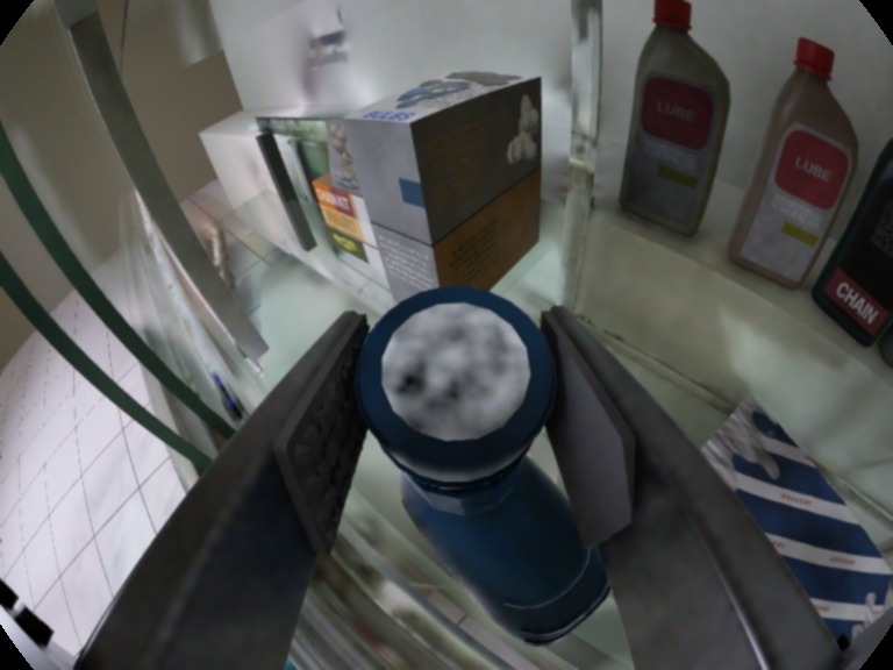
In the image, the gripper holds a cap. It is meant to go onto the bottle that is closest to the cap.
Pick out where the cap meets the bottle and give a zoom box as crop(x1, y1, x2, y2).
crop(290, 290, 620, 620)
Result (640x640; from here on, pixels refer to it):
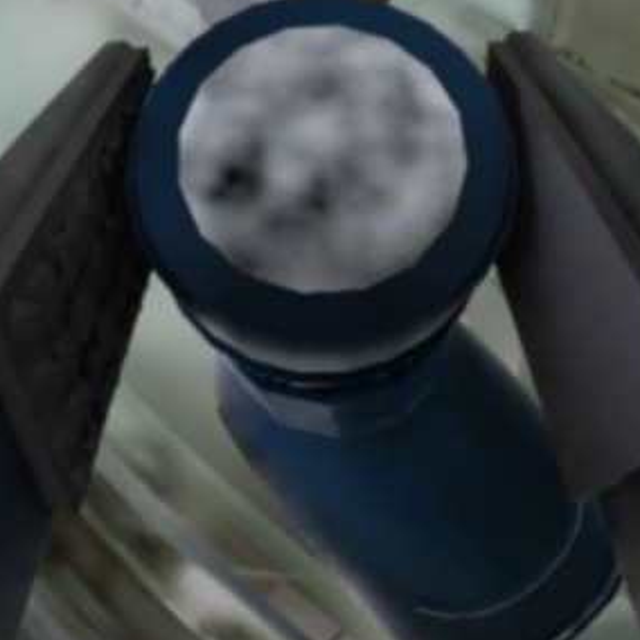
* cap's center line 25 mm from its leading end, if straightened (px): [297, 101]
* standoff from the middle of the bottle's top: 9.7 mm
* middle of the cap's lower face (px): [322, 223]
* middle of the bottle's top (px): [328, 278]
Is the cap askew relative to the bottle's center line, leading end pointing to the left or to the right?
left
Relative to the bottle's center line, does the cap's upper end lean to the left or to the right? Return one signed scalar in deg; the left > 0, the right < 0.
-3
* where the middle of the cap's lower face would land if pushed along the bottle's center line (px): [329, 257]
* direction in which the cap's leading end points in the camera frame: [0.02, 0.46, 0.89]
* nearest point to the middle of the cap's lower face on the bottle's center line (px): [321, 246]
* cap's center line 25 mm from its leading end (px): [321, 149]
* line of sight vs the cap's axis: 17°
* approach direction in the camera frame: [0.12, 0.64, 0.76]
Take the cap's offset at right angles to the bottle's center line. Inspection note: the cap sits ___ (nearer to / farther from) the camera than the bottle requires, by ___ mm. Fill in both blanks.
Farther from, 3.2 mm
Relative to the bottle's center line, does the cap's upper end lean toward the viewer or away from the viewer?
toward
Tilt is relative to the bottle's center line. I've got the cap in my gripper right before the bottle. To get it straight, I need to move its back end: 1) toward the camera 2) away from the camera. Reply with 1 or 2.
2
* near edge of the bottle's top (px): [354, 401]
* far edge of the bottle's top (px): [306, 172]
